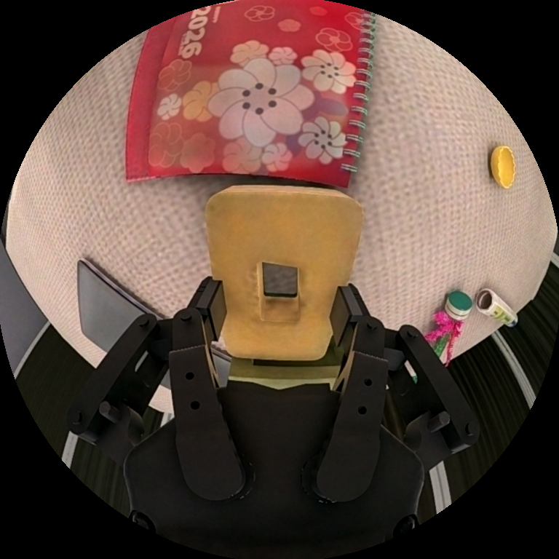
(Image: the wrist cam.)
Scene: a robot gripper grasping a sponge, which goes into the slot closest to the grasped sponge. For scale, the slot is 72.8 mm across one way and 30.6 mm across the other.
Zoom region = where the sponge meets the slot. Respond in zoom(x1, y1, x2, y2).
zoom(120, 140, 400, 420)
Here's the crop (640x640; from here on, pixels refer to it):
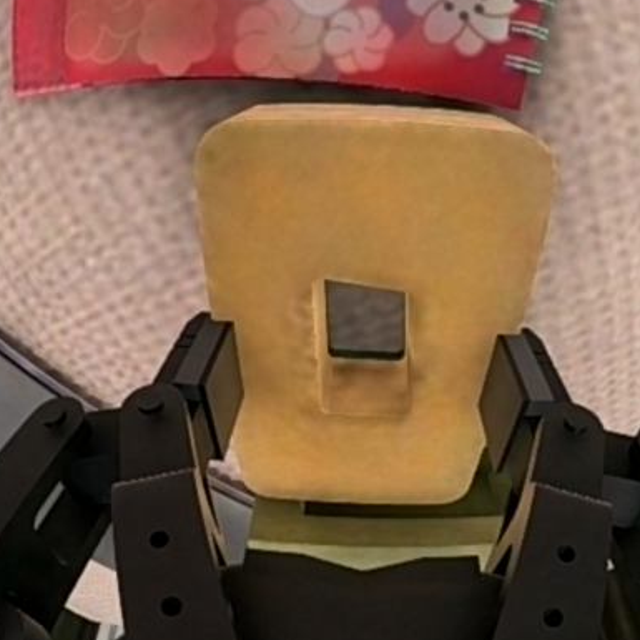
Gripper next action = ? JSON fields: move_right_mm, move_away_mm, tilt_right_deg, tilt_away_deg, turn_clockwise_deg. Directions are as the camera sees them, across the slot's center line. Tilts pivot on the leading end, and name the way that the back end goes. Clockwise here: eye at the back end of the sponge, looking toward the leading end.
{"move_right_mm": 19.0, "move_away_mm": 0.3, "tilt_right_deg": 2, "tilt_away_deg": 0, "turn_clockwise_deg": -1}
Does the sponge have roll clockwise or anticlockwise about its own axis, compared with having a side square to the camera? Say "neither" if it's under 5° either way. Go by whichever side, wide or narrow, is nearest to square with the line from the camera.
neither
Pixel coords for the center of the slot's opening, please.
(410, 480)
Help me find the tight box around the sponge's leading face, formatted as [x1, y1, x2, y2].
[257, 433, 451, 505]
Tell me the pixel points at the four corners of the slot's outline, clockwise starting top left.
(306, 442), (501, 446), (520, 514), (299, 515)
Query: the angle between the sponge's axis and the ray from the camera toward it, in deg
37
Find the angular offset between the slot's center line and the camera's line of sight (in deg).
36
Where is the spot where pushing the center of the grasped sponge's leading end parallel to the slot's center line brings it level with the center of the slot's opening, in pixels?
(355, 471)
